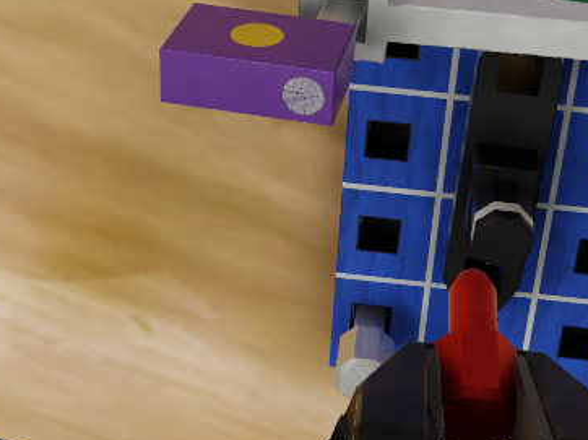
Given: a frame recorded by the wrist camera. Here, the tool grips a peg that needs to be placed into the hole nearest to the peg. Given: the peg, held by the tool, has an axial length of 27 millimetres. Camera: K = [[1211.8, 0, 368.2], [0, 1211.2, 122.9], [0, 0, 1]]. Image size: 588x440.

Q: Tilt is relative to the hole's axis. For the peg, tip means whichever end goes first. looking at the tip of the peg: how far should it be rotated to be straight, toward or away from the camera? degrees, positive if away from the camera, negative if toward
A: +4°

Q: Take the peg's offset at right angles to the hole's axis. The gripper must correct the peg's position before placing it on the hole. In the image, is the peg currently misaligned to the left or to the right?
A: To the left

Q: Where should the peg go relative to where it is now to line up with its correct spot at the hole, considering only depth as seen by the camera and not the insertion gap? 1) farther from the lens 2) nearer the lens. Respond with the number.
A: 2
